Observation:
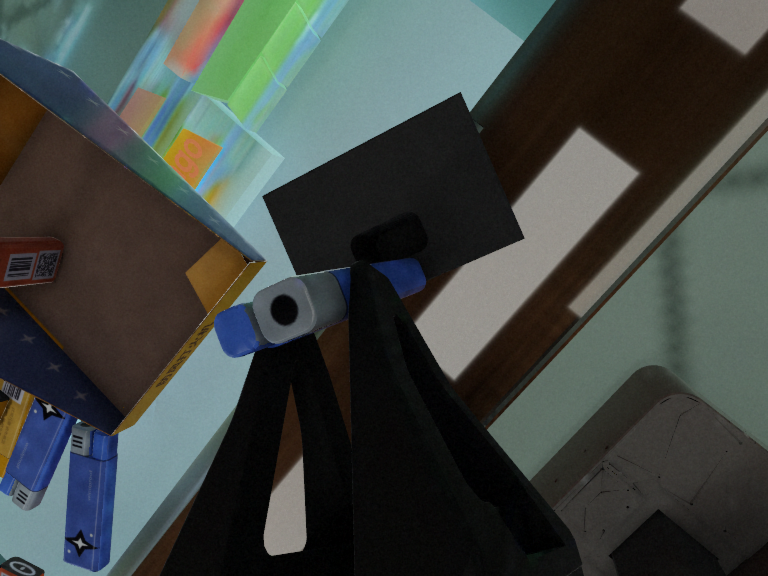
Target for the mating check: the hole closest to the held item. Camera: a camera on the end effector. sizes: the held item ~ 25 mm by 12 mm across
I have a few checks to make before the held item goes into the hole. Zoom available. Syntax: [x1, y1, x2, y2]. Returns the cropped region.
[280, 140, 530, 390]
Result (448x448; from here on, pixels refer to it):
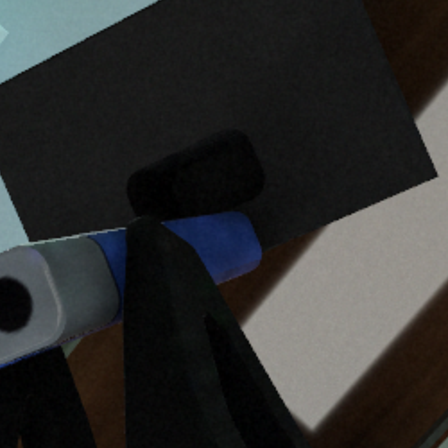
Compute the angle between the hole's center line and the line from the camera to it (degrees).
13.8 deg
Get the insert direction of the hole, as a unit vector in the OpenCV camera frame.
[0.25, -0.10, 0.96]
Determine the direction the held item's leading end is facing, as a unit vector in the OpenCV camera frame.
[0.33, -0.10, 0.94]
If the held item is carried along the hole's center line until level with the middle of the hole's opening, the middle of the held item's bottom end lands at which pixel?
(211, 253)
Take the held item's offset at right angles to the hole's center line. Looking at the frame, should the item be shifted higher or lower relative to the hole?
Higher
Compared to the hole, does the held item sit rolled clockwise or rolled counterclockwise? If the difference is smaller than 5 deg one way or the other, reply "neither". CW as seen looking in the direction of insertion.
neither
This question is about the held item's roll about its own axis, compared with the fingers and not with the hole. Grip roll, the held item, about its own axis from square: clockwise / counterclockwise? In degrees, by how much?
clockwise, 0.9 deg
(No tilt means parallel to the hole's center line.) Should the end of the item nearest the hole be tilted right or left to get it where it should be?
left
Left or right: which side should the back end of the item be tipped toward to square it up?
Right
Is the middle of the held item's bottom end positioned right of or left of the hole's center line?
right
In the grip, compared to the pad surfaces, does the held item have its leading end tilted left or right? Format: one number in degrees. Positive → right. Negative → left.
0.1
